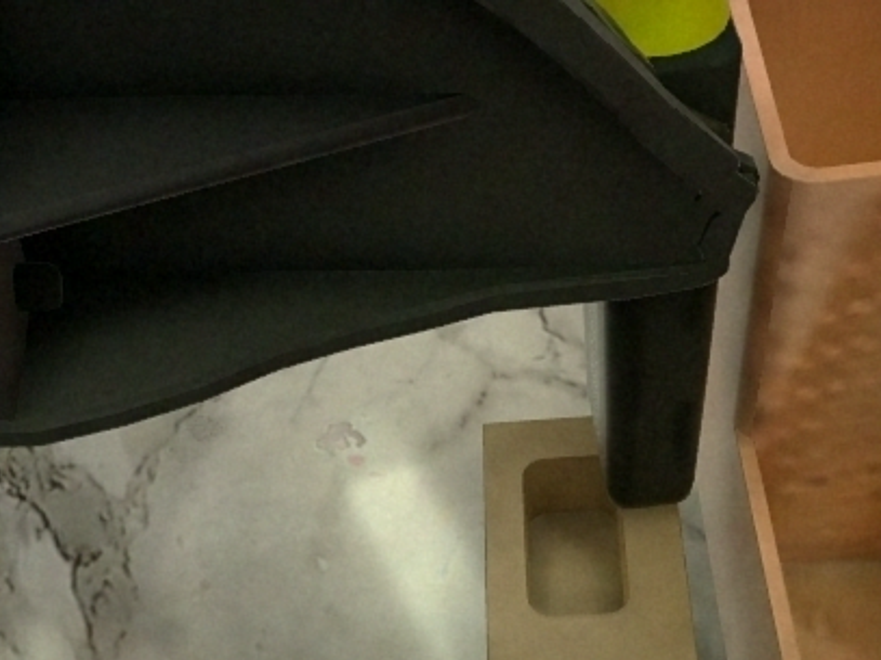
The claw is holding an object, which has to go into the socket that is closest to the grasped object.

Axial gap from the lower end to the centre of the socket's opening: 0.5 mm
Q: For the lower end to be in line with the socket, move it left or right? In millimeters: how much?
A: Left, 9.3 mm
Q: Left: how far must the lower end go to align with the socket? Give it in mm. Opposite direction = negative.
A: +9.3
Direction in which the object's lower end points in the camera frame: [0.16, 0.56, 0.81]
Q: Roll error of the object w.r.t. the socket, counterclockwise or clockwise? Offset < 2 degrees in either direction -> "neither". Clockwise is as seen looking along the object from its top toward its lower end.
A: Counterclockwise
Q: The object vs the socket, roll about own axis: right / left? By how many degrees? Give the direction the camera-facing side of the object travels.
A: Right, 5 degrees
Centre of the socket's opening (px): (573, 532)
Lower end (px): (638, 446)
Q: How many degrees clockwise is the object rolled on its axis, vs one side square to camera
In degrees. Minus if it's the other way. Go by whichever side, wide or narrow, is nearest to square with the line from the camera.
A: -11
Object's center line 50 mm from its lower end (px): (645, 181)
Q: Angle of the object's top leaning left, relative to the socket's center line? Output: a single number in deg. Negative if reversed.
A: 0
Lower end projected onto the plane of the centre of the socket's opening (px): (638, 448)
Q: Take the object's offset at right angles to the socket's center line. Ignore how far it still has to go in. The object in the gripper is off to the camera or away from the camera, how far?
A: Away from the camera, 15.0 mm.
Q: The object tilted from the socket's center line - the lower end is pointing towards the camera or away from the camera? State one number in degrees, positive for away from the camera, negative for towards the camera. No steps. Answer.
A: -1
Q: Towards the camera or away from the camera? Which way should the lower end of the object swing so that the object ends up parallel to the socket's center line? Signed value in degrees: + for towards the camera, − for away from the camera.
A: -1
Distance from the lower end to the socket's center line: 17.7 mm
